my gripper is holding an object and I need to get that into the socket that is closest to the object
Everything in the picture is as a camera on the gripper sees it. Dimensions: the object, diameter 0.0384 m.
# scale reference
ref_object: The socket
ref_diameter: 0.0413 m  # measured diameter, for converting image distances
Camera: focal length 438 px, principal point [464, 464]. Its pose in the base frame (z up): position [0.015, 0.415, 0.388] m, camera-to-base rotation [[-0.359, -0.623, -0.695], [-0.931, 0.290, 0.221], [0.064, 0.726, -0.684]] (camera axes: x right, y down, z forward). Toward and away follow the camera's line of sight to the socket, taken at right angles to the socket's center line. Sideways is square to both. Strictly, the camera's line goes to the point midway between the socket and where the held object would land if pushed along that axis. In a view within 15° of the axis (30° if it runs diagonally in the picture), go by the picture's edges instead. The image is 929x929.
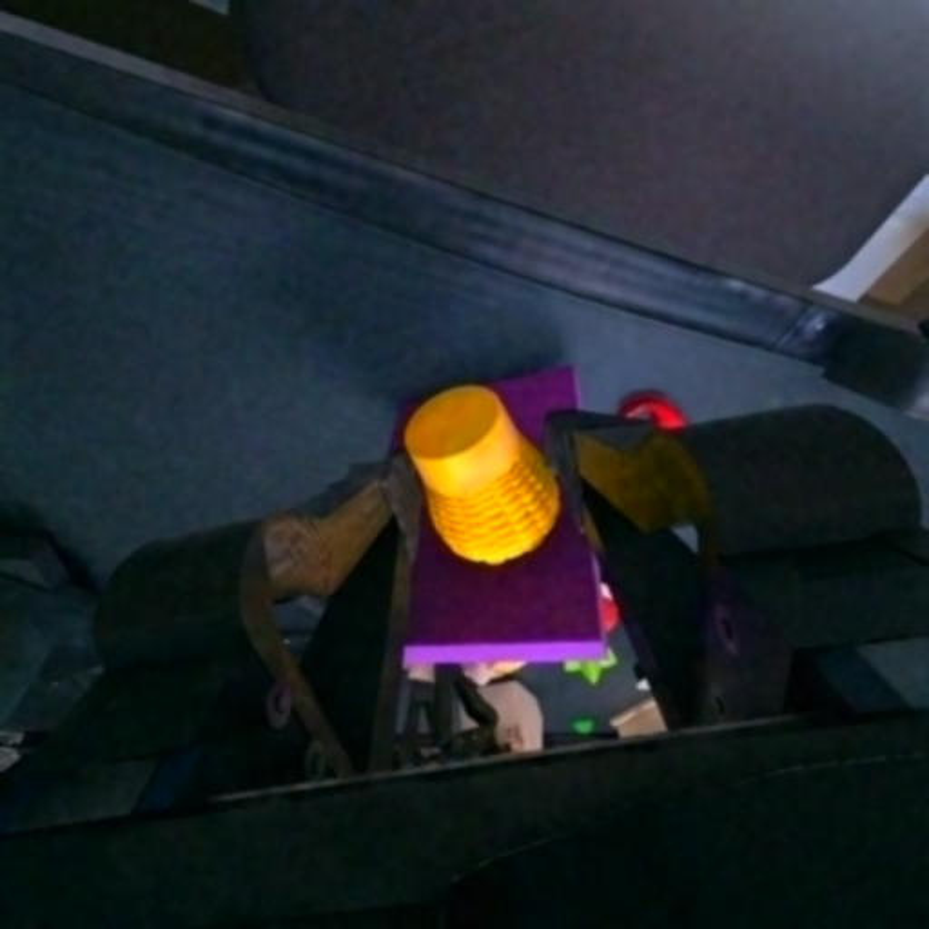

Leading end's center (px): [499, 509]
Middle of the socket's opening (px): [499, 511]
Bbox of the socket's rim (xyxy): [445, 465, 558, 565]
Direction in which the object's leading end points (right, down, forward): [0.36, 0.64, 0.68]
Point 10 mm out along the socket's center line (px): [490, 494]
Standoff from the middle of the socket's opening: 14.0 mm
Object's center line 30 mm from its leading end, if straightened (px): [464, 446]
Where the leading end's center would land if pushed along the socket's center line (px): [512, 533]

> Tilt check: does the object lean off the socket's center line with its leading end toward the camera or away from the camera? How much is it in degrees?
Toward, 1 degree

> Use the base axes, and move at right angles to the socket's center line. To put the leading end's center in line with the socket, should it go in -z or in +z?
-z

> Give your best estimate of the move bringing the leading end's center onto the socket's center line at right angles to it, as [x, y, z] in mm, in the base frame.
[0.0, 3.1, -10.2]

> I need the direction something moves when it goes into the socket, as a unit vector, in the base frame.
[-1.00, 0.00, 0.00]

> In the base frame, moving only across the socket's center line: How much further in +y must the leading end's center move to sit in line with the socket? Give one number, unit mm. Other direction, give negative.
3.1

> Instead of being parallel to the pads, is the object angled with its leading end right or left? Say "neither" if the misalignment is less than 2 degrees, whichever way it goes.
Right

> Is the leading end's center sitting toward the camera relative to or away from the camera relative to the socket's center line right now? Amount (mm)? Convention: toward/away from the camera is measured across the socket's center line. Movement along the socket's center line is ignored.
Toward, 10.6 mm
